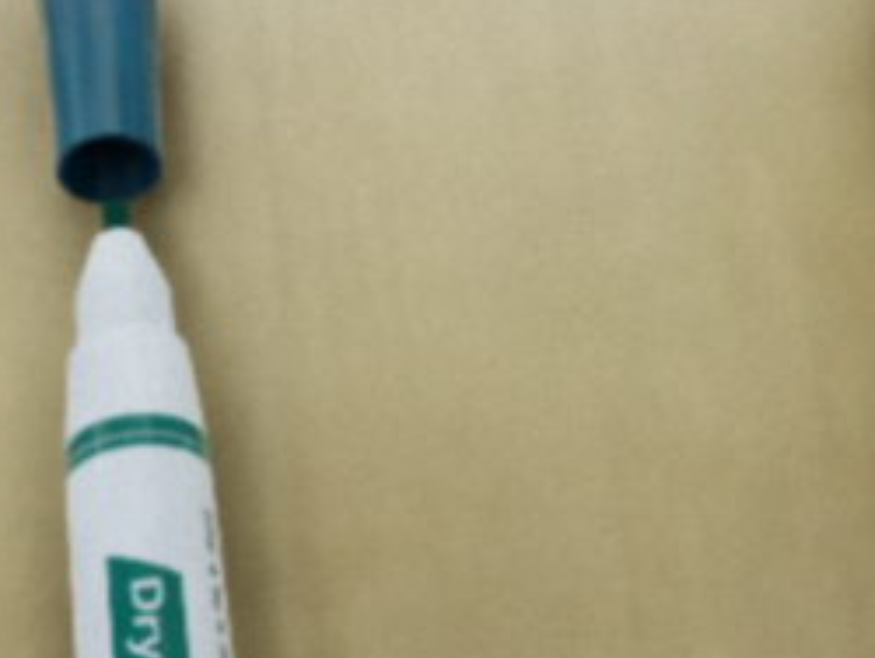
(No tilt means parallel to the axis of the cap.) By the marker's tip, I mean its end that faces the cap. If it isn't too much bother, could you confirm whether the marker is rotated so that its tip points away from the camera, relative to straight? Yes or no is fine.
Yes
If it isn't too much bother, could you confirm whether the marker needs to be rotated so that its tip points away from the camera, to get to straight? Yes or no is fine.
No
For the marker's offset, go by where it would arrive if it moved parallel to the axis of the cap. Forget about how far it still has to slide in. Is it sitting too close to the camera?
Yes
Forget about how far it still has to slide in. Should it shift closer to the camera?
No
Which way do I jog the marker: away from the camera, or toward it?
away
